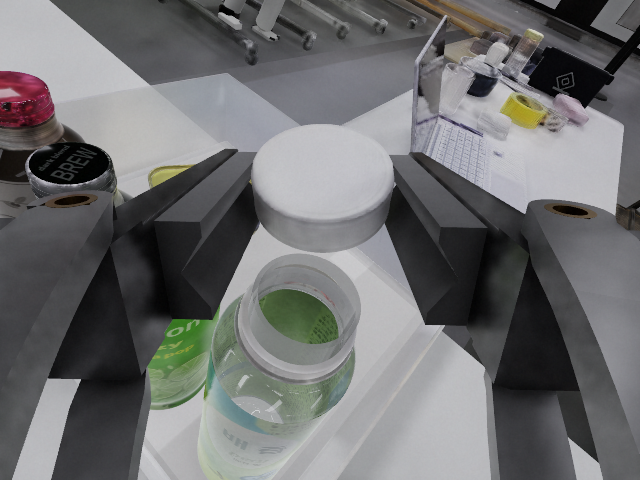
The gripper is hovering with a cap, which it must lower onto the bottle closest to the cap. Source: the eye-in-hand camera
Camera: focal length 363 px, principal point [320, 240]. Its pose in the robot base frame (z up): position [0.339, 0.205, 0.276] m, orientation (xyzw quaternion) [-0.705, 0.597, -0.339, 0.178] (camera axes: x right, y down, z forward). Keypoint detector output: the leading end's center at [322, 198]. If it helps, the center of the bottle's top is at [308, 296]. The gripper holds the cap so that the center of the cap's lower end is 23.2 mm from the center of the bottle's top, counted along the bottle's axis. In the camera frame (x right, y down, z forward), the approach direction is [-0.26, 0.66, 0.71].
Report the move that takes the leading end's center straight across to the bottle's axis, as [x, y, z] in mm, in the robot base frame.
[-19.9, -3.2, 0.0]
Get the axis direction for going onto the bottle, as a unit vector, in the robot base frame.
[0.00, 0.00, -1.00]
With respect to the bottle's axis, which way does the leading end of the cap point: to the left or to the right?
right
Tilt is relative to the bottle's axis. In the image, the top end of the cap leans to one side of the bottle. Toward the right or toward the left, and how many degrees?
Toward the left, 12.2°
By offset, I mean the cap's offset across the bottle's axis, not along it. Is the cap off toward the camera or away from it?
away
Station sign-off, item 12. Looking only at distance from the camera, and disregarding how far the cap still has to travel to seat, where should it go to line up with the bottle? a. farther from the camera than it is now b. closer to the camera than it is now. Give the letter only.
b
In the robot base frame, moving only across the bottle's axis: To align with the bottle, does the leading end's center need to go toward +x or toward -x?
-x
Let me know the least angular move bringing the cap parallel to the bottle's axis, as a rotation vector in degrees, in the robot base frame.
[14, 7, 0]
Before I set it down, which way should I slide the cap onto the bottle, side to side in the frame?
Right
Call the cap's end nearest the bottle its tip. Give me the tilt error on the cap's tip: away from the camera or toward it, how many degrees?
Away from the camera, 10.0°
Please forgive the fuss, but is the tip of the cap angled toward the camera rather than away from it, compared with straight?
No
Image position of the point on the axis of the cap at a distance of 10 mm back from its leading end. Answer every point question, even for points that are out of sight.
[322, 173]
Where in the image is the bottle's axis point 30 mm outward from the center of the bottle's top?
[337, 232]
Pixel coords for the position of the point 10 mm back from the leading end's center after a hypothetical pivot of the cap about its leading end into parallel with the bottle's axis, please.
[331, 172]
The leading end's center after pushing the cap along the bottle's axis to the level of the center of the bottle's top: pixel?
[304, 247]
